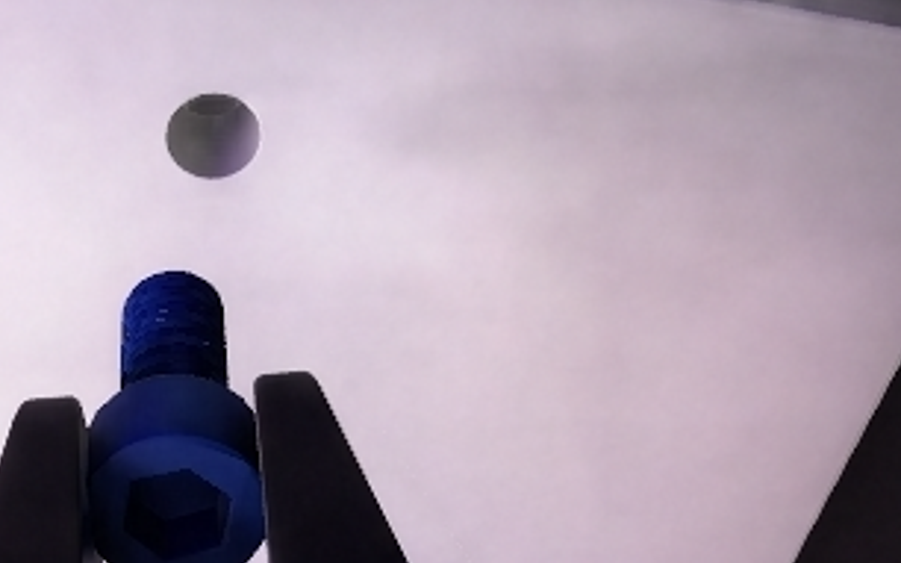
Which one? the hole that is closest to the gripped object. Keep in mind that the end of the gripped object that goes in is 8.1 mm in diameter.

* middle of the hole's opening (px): (213,137)
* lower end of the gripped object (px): (173,312)
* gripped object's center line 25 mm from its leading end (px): (176,486)
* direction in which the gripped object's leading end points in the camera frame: [0.05, -0.51, 0.86]
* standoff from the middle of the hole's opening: 36 mm
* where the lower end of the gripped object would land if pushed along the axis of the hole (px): (173,114)
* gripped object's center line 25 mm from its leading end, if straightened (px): (172,508)
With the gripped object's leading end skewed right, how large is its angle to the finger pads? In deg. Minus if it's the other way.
0
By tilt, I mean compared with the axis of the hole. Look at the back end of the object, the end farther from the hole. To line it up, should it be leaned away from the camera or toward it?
Away
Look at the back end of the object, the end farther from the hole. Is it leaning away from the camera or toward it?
Toward it
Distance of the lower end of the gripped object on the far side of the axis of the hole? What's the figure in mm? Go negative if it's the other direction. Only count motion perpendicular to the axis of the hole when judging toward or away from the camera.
-3
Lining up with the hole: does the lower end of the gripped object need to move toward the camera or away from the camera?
away
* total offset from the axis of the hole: 5 mm
